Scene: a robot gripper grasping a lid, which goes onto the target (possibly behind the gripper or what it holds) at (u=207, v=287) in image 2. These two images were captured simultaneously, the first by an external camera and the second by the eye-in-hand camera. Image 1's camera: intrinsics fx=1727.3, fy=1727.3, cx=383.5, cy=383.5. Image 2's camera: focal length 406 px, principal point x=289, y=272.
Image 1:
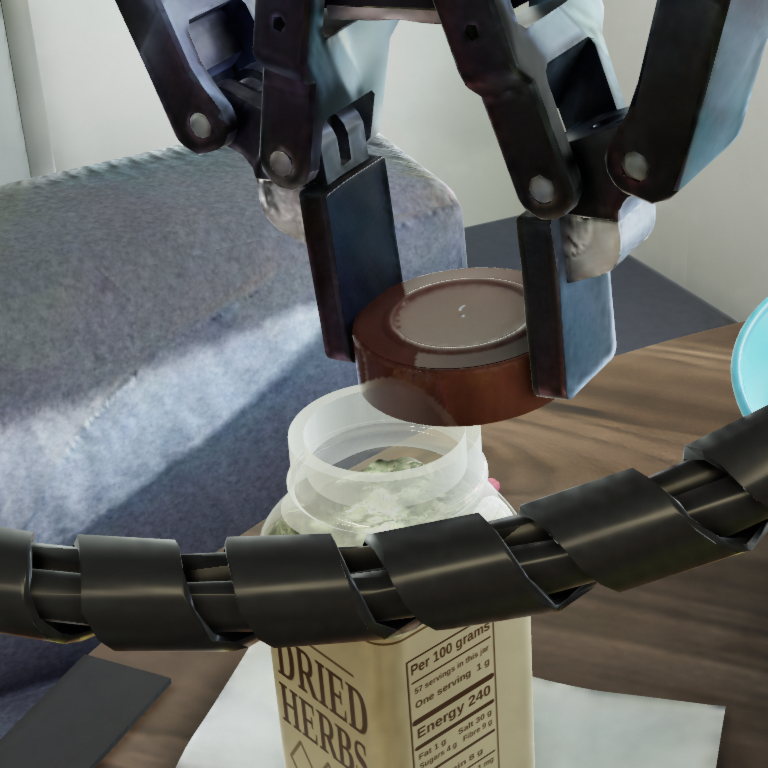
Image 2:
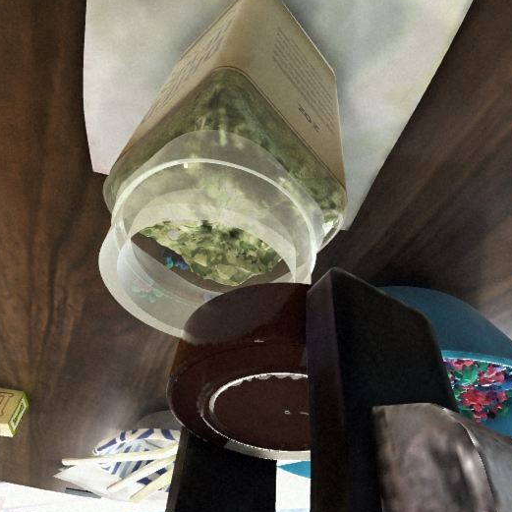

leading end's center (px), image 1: x=468, y=370
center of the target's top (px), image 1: x=384, y=428
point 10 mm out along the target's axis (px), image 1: x=381, y=383
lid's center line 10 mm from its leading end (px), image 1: x=464, y=325
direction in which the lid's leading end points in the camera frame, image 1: [0.11, 0.87, 0.49]
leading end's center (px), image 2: x=289, y=357
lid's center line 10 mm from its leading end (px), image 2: x=287, y=402
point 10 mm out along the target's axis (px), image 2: x=196, y=332
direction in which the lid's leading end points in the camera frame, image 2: [0.04, -0.69, 0.73]
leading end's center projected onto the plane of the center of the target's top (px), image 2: x=290, y=343
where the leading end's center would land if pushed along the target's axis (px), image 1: x=469, y=385
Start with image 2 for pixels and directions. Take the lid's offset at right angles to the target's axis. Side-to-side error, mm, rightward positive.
17.6 mm
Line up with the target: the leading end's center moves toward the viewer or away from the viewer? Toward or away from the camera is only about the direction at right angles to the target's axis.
toward
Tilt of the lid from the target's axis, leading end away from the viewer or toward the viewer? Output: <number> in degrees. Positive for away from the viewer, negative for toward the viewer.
3
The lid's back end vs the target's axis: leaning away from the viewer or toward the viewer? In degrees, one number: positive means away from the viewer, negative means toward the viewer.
-3
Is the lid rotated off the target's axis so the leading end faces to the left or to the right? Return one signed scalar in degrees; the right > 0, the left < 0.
1
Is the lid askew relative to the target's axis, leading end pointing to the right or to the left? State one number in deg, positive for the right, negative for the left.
1
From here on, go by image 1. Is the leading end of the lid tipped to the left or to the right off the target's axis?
right
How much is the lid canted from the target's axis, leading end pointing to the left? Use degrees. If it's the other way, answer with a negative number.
-3
